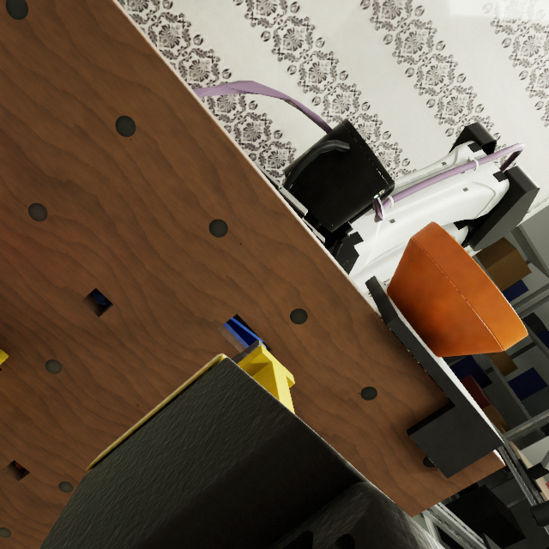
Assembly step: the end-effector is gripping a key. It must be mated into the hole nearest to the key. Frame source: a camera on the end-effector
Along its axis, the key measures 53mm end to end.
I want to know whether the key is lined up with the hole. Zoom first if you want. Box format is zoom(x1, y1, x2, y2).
zoom(180, 260, 310, 390)
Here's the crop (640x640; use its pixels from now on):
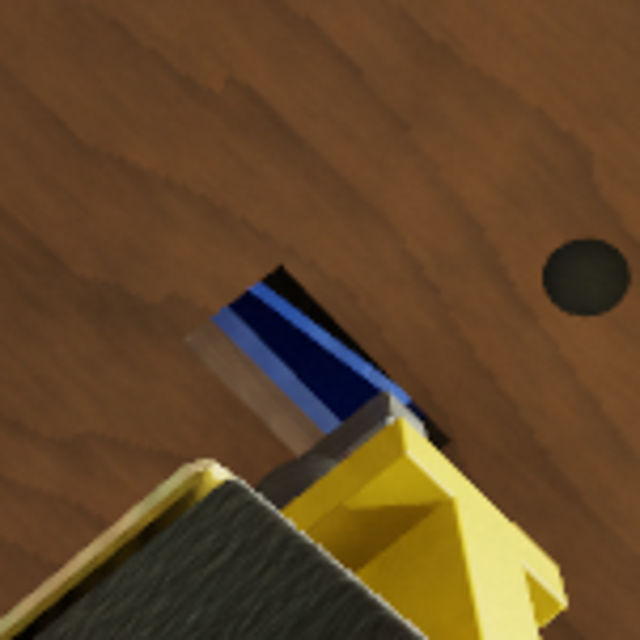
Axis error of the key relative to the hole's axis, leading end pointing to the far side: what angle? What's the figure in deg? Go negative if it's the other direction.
2
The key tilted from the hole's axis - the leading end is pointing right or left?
Left
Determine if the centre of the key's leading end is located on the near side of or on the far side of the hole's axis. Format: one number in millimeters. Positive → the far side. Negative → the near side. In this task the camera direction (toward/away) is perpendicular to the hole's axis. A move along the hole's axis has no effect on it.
-2.8
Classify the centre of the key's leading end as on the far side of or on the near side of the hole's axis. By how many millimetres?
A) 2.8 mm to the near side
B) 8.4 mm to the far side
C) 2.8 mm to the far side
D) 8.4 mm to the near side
A
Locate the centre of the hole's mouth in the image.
(318, 390)
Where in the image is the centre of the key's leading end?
(309, 483)
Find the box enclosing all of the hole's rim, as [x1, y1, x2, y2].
[185, 266, 449, 509]
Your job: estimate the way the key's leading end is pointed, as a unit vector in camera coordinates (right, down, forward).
[-0.11, -0.36, 0.93]
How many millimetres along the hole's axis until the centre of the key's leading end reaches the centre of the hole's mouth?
16.6 mm
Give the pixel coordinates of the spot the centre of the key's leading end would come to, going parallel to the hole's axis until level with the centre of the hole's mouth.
(329, 356)
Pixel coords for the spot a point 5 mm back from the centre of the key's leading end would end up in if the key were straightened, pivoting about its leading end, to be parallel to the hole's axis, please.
(302, 527)
